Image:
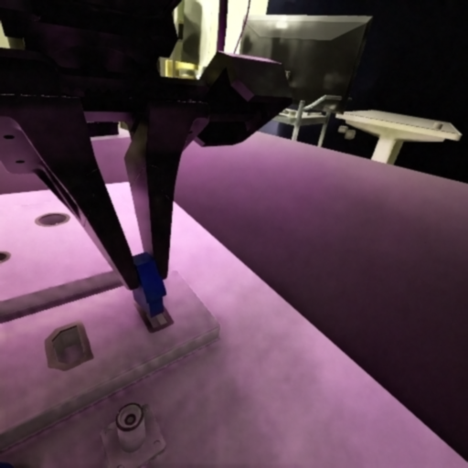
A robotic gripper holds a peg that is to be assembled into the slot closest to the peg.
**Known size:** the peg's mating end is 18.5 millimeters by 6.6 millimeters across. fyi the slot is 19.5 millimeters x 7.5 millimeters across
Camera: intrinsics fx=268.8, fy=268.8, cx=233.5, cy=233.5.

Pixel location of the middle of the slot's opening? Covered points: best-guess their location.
(153, 311)
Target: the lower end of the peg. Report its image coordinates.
(148, 305)
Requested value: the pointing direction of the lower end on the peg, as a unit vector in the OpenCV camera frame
[-0.01, 0.92, 0.40]
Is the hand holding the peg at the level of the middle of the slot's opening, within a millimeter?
No
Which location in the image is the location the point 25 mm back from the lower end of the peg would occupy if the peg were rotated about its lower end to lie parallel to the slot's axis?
(146, 264)
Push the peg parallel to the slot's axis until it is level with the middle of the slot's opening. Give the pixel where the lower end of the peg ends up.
(148, 313)
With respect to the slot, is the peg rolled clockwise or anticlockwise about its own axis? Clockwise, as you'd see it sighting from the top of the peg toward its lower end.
Anticlockwise
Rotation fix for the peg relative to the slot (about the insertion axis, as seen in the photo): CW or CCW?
CW
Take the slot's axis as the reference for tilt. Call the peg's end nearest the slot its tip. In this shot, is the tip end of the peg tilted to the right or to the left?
It's tilted to the right.
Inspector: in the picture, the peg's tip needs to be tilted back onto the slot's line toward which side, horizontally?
Left
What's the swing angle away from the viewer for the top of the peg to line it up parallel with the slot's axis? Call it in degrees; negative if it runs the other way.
-8
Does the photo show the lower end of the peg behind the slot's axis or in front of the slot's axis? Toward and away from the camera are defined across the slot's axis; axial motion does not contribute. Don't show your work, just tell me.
In front
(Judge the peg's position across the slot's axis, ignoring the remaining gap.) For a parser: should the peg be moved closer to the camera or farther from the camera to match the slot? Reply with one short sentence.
It should be moved farther from the camera.
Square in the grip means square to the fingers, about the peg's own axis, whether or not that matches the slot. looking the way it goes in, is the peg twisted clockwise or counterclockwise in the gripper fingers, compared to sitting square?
counterclockwise
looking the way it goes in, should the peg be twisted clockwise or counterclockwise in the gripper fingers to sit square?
clockwise
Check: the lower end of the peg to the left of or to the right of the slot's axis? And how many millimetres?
Left, 2 mm
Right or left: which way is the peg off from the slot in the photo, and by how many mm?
Left, 2 mm
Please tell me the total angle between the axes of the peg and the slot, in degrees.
10 deg
